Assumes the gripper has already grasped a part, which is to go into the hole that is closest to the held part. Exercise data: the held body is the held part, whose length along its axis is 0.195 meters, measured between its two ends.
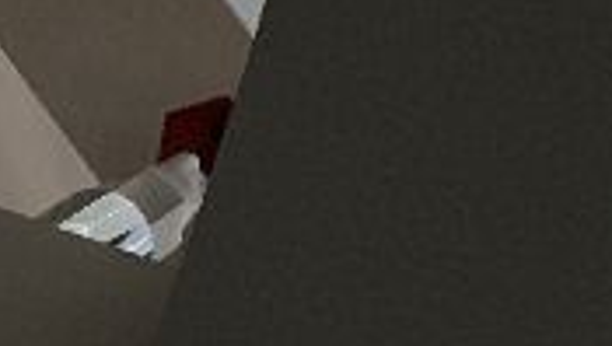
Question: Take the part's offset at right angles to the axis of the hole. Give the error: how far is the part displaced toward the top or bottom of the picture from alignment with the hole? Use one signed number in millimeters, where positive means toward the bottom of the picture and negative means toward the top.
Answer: -1.1 mm
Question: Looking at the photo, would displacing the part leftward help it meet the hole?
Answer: Yes
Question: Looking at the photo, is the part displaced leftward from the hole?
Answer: No
